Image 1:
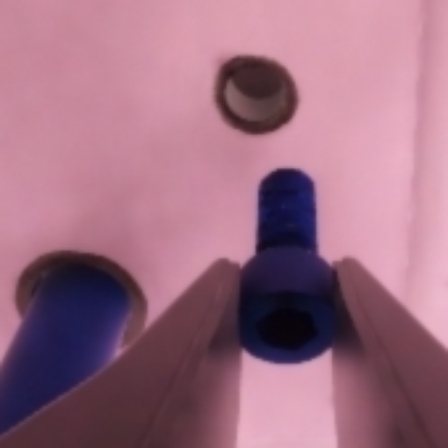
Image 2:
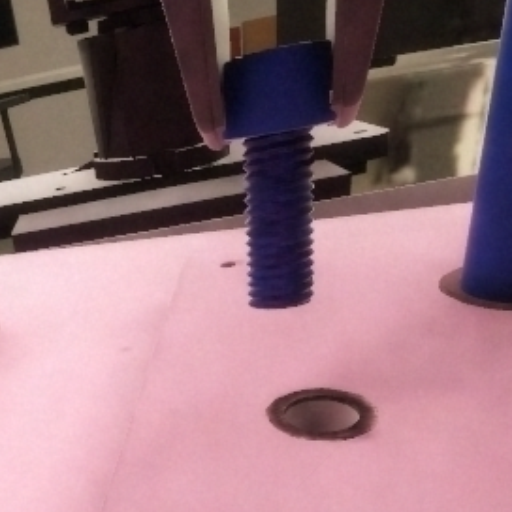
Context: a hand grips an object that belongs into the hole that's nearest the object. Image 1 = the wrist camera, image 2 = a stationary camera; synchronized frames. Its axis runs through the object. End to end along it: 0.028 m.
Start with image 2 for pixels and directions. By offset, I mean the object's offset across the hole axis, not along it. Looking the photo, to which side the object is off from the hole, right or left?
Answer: Left
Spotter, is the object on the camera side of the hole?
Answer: No
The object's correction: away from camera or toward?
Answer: Toward the camera.
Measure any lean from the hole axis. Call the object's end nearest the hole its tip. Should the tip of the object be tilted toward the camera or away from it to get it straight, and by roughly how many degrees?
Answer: Away from the camera, 8°
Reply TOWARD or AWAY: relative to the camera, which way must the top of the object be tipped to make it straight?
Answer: TOWARD
